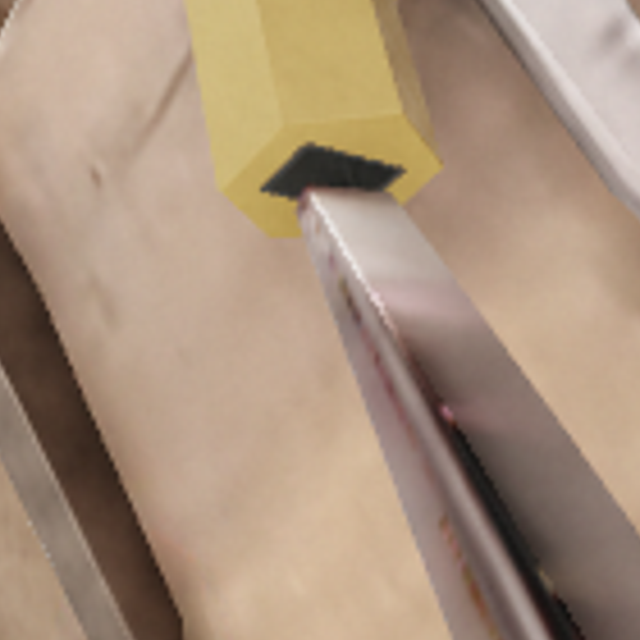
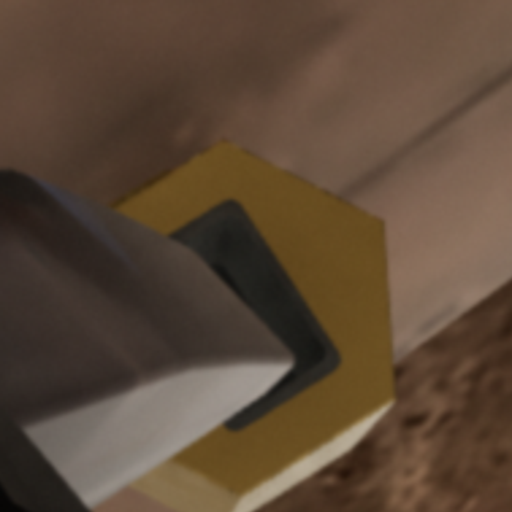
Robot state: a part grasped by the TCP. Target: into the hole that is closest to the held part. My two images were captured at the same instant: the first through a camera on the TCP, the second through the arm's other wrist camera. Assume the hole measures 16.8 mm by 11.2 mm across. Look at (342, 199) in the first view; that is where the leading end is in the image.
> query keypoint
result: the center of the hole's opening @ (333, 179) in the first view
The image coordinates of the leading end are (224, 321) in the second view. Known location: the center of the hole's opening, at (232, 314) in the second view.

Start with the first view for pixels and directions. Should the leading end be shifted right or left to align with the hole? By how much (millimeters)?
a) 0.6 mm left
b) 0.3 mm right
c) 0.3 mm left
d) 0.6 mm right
a
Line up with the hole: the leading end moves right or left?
Left
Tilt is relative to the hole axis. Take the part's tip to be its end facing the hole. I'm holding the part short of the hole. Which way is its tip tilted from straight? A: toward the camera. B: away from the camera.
B
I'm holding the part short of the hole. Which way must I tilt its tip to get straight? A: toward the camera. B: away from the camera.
A
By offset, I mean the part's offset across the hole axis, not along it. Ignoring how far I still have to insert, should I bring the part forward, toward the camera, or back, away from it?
I should bring it back.
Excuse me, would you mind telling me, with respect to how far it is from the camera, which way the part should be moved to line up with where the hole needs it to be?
Farther from the camera
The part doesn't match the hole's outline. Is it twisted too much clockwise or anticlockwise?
anticlockwise
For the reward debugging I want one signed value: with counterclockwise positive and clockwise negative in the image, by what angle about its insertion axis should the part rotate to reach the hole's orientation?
-10.9°
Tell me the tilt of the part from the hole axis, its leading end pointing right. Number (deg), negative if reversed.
-9.7
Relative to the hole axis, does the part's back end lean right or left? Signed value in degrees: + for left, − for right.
-9.7
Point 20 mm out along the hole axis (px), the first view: (360, 294)
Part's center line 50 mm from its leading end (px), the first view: (476, 454)
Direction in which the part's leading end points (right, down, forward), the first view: [-0.32, -0.55, 0.77]
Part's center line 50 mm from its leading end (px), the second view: (108, 349)
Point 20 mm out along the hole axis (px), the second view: (246, 275)
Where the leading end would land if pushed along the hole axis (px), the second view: (221, 330)
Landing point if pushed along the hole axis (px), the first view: (336, 172)
